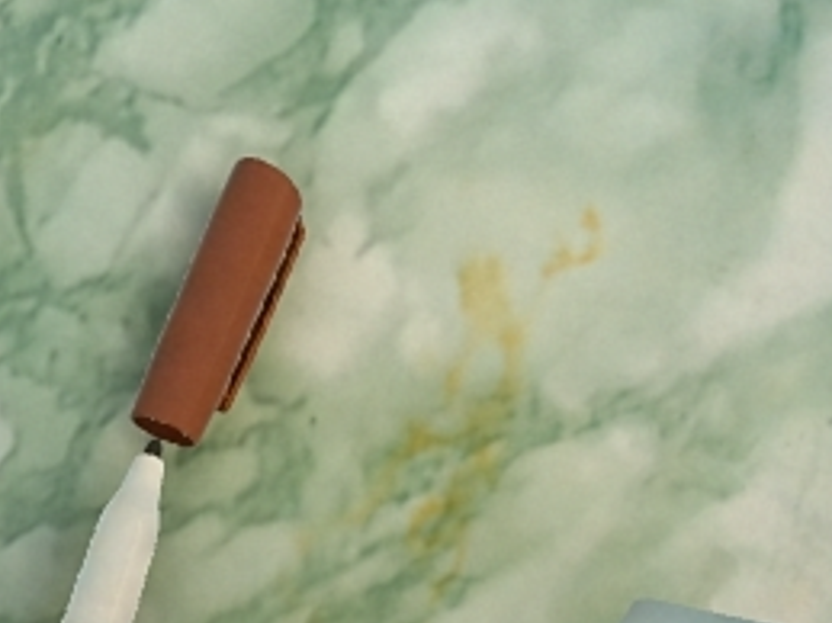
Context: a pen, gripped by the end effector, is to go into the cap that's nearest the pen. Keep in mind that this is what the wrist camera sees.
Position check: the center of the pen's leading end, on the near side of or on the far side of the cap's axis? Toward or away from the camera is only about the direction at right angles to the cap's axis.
near side
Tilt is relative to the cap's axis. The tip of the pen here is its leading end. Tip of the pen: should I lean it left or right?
Right.
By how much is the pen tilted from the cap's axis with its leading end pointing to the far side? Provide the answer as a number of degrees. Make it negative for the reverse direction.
11
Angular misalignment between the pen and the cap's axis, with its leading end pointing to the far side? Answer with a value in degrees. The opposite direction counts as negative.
11
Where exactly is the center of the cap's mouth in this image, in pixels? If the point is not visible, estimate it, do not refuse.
(163, 431)
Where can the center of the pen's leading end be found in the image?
(157, 439)
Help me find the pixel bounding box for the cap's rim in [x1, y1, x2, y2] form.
[133, 417, 193, 446]
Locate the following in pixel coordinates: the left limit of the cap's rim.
(133, 418)
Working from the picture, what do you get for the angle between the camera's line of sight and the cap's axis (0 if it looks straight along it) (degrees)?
76°
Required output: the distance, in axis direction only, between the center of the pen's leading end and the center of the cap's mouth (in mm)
2.5 mm
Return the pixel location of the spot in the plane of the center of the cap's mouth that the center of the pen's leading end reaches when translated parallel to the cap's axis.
(164, 423)
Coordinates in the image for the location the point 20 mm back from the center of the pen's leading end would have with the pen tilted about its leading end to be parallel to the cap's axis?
(100, 572)
